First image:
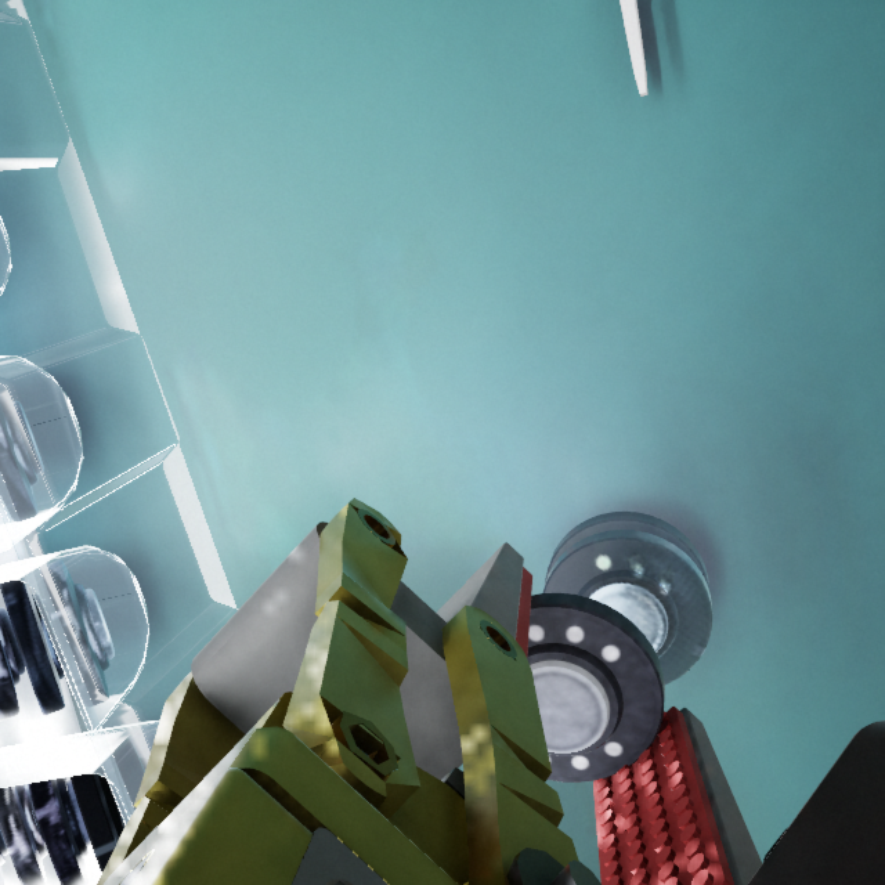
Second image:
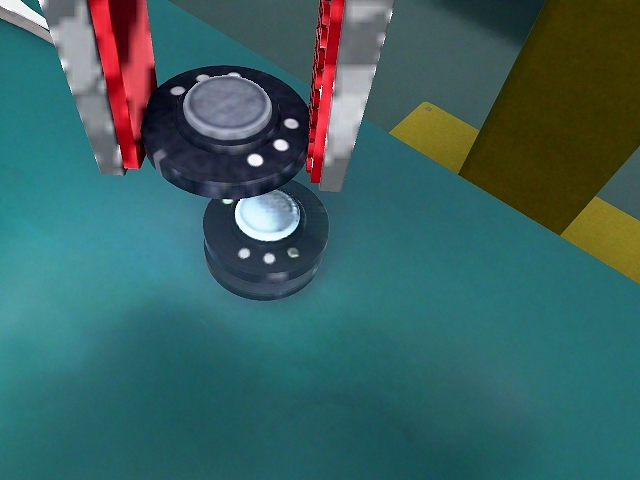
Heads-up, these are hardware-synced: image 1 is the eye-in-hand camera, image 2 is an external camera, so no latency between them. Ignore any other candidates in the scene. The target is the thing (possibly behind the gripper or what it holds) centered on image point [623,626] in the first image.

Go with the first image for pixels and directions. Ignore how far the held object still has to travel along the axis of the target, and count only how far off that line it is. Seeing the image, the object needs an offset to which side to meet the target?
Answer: The right
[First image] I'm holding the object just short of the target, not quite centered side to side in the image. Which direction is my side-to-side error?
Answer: Leftward.
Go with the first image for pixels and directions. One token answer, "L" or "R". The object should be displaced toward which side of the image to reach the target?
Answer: R
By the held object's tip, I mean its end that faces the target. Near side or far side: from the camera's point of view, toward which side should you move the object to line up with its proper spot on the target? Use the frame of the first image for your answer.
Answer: Far side
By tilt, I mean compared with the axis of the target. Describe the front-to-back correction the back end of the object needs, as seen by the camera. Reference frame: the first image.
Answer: Leaning toward the camera
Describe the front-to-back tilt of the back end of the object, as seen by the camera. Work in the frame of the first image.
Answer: Leaning away from the camera
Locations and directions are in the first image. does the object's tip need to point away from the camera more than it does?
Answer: yes
